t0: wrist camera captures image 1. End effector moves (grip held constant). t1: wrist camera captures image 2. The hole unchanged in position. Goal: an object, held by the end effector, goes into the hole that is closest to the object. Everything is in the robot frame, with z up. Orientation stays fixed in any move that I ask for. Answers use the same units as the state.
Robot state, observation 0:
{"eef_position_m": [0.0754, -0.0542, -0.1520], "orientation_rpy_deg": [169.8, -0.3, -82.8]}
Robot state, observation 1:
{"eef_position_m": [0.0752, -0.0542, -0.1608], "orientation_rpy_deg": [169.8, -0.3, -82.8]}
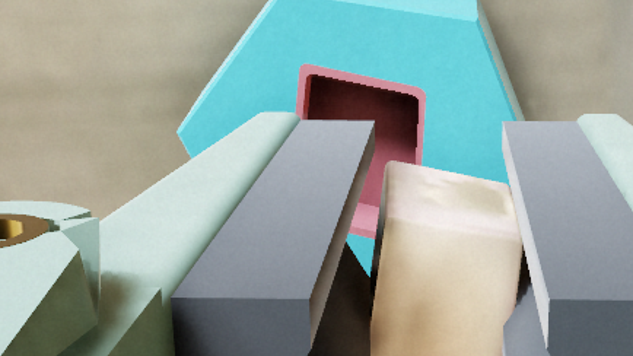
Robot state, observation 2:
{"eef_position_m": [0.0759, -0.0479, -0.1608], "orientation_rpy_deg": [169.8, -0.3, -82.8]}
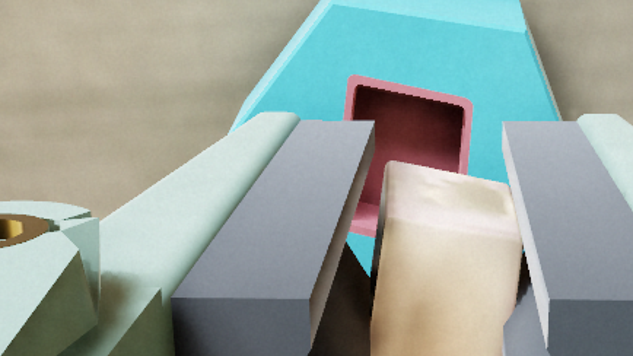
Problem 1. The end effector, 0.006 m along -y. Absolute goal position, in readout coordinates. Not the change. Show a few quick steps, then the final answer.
Now at [0.0759, -0.0479, -0.1608]
Move by [0.0000, -0.0060, 0.0000]
x: 0.0759 + 0.0000 = 0.0759
y: -0.0479 - 0.0060 = -0.0539
z: -0.1608 + 0.0000 = -0.1608
=> [0.0759, -0.0539, -0.1608]

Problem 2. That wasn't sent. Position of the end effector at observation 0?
[0.0754, -0.0542, -0.1520]

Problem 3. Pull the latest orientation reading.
[169.8, -0.3, -82.8]
